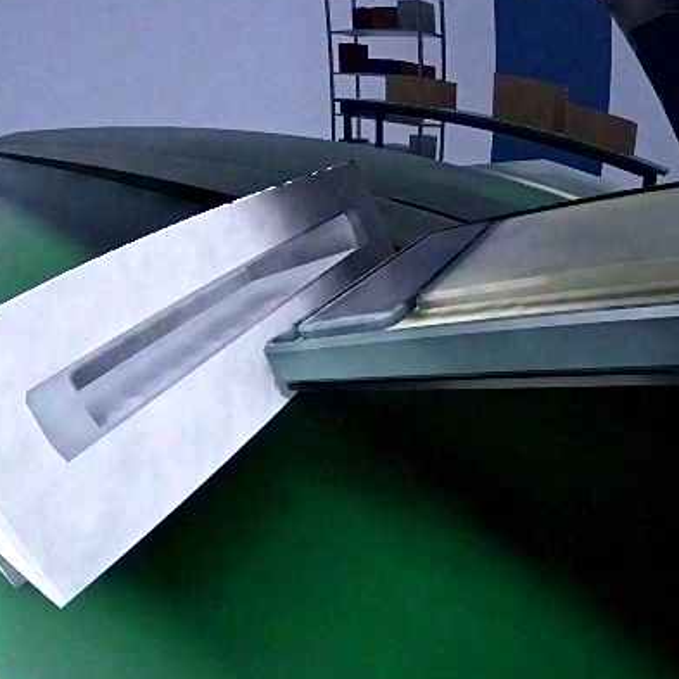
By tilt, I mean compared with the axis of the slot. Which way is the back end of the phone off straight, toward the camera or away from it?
Toward the camera, by 5°.
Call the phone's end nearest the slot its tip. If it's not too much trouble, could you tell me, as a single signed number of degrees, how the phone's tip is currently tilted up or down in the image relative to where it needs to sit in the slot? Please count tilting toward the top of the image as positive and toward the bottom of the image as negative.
+2°
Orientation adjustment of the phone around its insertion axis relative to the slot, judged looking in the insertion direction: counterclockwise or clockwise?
counterclockwise
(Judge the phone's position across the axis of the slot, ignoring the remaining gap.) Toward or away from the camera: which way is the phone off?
Away from the camera
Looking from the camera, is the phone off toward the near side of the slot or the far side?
Far side
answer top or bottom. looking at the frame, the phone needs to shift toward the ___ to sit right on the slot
top
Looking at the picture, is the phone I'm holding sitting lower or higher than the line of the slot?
lower
